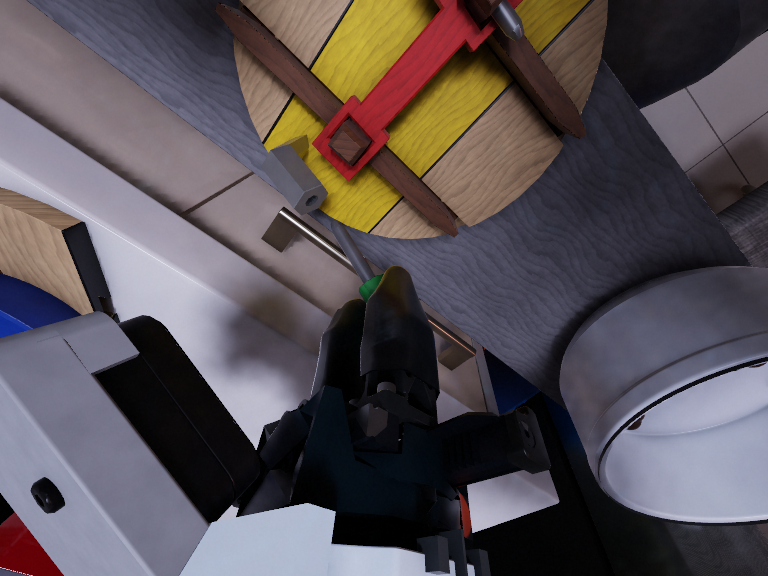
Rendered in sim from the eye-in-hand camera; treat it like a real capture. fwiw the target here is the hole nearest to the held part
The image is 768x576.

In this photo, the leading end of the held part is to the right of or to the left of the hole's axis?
Right

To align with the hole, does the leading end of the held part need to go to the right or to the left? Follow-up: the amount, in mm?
1.9 mm left

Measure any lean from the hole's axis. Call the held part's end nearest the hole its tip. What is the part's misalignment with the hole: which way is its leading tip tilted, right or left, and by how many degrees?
Right, 6 degrees

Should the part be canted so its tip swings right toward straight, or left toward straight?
Left

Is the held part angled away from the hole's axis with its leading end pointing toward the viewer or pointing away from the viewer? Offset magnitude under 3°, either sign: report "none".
none

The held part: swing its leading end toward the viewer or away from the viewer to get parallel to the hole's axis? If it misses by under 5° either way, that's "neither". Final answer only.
neither

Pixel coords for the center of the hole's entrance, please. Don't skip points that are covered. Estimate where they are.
(311, 200)

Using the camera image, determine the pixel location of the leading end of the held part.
(333, 222)

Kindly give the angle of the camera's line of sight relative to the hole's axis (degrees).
62

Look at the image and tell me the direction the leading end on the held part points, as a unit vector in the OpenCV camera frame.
[-0.53, -0.83, 0.18]

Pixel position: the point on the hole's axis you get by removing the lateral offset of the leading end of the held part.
(330, 224)

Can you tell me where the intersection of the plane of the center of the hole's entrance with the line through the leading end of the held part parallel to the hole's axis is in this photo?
(314, 198)

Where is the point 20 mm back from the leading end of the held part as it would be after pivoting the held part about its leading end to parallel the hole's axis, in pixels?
(356, 250)
